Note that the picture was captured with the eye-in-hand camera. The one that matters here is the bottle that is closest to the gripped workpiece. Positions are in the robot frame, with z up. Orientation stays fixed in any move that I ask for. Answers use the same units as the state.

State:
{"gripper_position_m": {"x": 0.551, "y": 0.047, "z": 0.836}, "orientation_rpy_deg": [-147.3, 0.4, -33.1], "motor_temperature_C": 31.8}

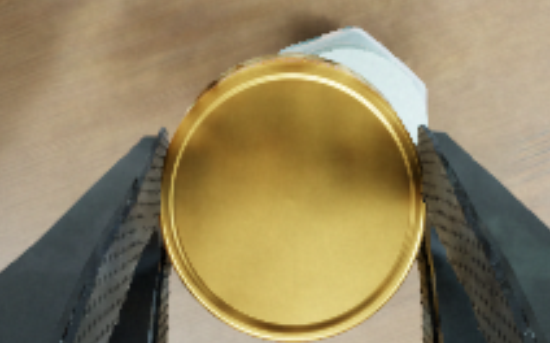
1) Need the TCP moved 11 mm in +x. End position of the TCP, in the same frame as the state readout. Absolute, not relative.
{"x": 0.562, "y": 0.047, "z": 0.836}
